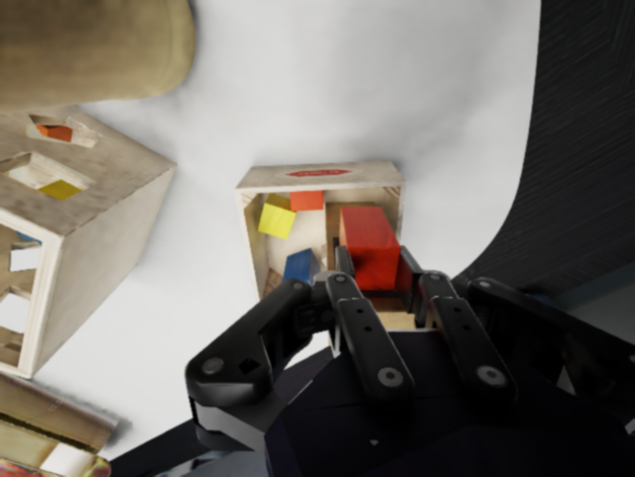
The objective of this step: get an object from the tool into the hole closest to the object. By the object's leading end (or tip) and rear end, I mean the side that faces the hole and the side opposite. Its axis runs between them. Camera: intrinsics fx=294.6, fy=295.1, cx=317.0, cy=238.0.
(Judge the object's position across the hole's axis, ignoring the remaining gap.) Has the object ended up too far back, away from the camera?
No

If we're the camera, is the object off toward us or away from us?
toward us

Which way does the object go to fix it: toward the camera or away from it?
Away from the camera, 1.8 mm.
